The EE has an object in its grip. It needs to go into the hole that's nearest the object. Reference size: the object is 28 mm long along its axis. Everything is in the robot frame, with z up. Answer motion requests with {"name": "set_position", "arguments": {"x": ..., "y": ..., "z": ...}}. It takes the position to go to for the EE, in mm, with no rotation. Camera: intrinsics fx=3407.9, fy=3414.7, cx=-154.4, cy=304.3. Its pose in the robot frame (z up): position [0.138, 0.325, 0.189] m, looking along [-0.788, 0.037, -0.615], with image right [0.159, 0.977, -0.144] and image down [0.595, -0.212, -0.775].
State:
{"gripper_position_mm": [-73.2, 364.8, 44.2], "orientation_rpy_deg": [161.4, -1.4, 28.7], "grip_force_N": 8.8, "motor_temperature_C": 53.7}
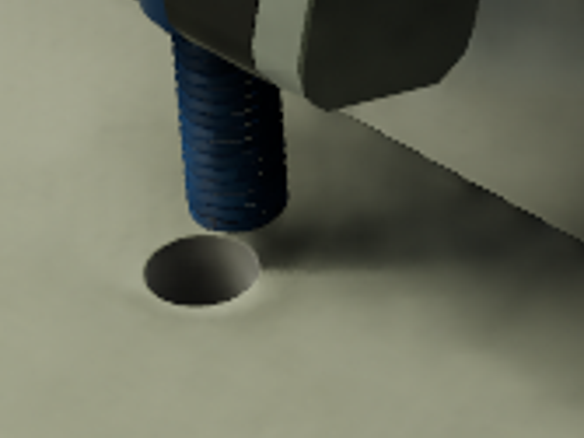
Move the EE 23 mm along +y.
{"name": "set_position", "arguments": {"x": -73.2, "y": 387.8, "z": 44.2}}
